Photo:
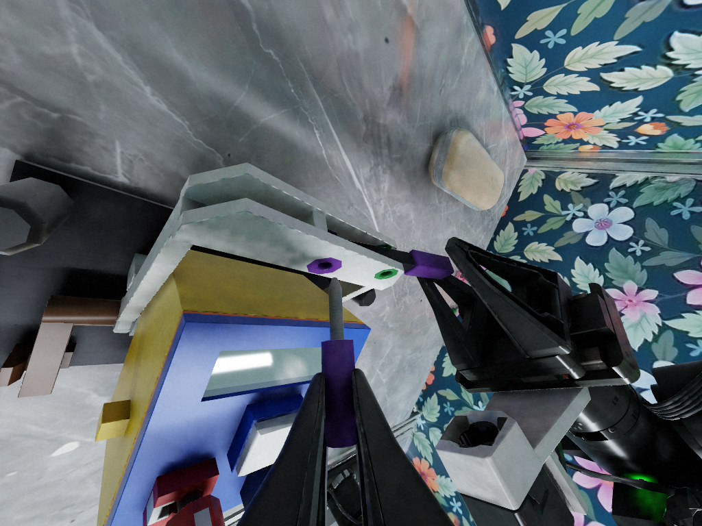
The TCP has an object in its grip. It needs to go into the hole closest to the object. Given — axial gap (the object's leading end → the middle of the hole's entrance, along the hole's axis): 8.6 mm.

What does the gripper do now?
Tilt the object's tail end 6° to the right and 2° nearer to the camera, pivoting on its leading end. Shift the object 3.8 mm to the left and 3.9 mm further from the camera. Then slide it straight in.
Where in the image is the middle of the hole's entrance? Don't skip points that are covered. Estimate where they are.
(324, 266)
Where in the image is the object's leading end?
(334, 277)
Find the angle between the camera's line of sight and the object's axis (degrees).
69
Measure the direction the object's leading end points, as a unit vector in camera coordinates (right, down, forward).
[-0.07, -0.91, 0.41]
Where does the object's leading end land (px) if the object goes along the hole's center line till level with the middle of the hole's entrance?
(332, 261)
